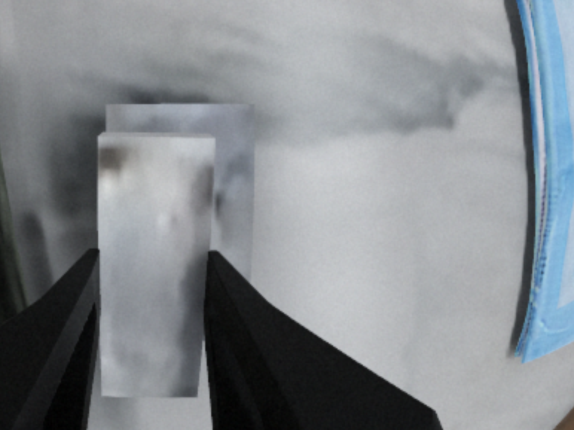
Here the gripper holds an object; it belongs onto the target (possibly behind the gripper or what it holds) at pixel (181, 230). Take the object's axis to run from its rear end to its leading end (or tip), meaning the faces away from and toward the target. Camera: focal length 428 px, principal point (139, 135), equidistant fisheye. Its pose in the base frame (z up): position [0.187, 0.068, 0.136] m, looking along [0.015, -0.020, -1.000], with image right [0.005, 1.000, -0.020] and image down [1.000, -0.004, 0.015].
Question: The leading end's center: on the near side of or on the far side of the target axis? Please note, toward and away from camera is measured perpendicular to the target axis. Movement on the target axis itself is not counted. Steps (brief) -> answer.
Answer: Leading end at (152, 268), target at (181, 230)
Gap along the axis ≈ 8.5 mm
Pushed straight on, it lands at (152, 259)
Its miss has a component of 24.7 px to the far side
Scale that way ≈ 3.1 px/mm
Offset = 24.7 / 3.1 = 8.0 mm
Final answer: far side
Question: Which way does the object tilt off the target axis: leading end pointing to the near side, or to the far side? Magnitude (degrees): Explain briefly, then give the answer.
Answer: Leading end at (152, 268)
10 mm back along its center line: (153, 283)
If it were straight, that would be at (153, 280)
The difference has a component of 2.9 px to the far side
At about 3.44 px/mm, that's 2.9 / 3.44 = 0.8 mm
Its rear end leans asin(0.8 / 10) = 5° that way, so its leading end points to the near side
Final answer: near side, 5 degrees
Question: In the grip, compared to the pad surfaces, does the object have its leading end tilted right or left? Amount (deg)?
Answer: 0 degrees
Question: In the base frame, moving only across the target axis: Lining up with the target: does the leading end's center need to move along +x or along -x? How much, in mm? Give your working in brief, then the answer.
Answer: Move right ≈ 10.0 mm, along [-0.15, 0.99, 0.00]
Move to the far side ≈ -8.0 mm, along [0.99, 0.15, 0.00]
x: 10.0 × -0.15 + -8.0 × 0.99 = -9.4 mm
Final answer: -x, 9.4 mm
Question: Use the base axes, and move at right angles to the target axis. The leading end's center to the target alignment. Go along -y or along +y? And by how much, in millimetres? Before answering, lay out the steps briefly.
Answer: Move right ≈ 10.0 mm, along [-0.15, 0.99, 0.00]
Move to the far side ≈ -8.0 mm, along [0.99, 0.15, 0.00]
y: 10.0 × 0.99 + -8.0 × 0.15 = 8.7 mm
Final answer: +y, 8.7 mm
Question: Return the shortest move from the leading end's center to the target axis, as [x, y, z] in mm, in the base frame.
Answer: [-9.4, 8.7, 0.0]
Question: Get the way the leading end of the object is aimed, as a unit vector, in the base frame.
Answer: [-0.09, 0.00, -1.00]
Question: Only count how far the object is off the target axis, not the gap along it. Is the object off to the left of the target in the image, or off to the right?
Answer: It's off to the left.
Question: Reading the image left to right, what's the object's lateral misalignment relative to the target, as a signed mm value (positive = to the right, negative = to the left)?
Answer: -10.0 mm
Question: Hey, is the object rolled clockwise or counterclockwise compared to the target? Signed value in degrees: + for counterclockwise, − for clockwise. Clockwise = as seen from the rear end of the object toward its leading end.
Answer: -1
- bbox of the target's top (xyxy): [104, 102, 255, 342]
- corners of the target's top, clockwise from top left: (104, 103), (255, 102), (247, 339), (108, 342)
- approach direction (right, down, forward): [0.02, -0.02, 1.00]
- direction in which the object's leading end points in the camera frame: [0.02, -0.10, 0.99]
